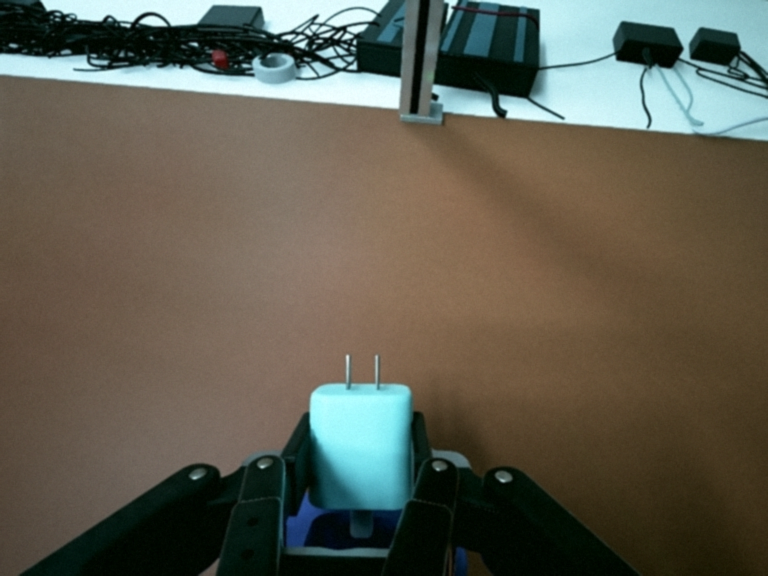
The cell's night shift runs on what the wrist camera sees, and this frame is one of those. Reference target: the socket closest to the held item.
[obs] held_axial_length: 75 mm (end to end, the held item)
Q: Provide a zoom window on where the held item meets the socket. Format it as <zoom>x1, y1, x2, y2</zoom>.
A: <zoom>220, 256, 540, 576</zoom>
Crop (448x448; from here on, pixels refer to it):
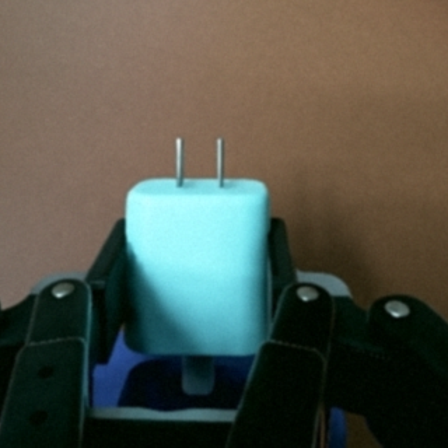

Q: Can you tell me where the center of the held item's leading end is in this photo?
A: (197, 391)

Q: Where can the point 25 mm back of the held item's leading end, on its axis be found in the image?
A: (198, 303)

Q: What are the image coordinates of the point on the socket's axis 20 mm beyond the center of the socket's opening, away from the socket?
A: (202, 324)

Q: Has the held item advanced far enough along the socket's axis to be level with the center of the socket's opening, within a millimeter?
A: Yes

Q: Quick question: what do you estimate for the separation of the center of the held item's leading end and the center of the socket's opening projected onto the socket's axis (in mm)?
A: 0.5

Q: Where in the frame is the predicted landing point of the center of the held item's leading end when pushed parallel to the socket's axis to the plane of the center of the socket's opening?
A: (197, 393)

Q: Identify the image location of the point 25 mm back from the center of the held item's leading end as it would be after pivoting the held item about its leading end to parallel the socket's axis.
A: (205, 305)

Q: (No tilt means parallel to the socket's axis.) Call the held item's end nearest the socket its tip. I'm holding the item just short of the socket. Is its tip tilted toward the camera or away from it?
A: Toward the camera.

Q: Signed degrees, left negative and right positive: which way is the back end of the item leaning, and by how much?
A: -4.6°
